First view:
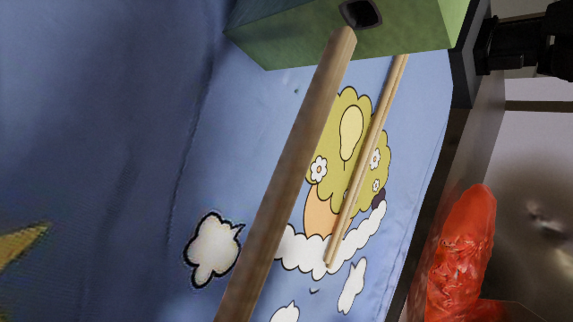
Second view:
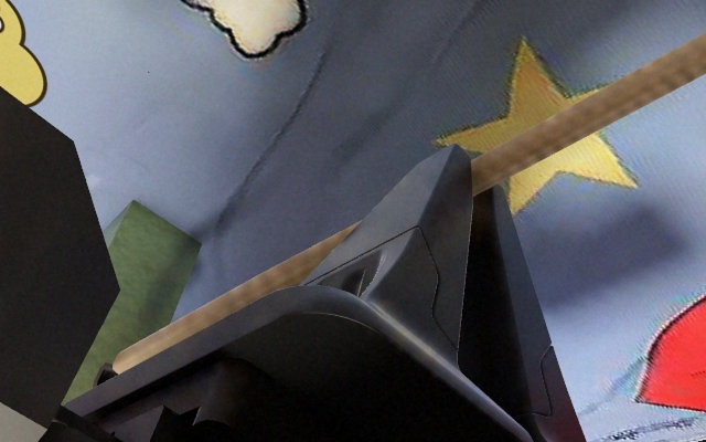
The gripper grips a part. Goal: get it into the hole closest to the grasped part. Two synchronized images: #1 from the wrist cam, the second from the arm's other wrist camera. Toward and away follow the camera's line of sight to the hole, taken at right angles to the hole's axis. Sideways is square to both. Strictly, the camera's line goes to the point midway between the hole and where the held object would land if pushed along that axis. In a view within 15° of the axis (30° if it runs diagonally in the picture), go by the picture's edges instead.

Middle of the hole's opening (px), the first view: (360, 14)
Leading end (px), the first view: (345, 33)
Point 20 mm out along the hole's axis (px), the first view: (334, 78)
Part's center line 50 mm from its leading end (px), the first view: (280, 198)
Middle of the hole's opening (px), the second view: (113, 384)
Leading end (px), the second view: (122, 366)
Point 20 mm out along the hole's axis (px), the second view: (148, 357)
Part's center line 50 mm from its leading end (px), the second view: (227, 310)
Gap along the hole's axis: 4.6 mm
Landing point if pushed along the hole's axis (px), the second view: (115, 372)
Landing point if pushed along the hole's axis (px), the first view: (350, 20)
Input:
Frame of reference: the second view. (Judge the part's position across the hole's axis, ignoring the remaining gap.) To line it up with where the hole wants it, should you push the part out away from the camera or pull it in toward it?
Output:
Pull in
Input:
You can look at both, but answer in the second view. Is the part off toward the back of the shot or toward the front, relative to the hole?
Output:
Toward the back
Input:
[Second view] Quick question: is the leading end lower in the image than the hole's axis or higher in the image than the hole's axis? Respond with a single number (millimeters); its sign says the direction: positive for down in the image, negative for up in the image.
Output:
-2.4
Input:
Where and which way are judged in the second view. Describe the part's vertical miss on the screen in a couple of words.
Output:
Too far up
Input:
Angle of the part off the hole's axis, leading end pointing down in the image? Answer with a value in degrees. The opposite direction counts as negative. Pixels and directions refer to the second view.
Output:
-5
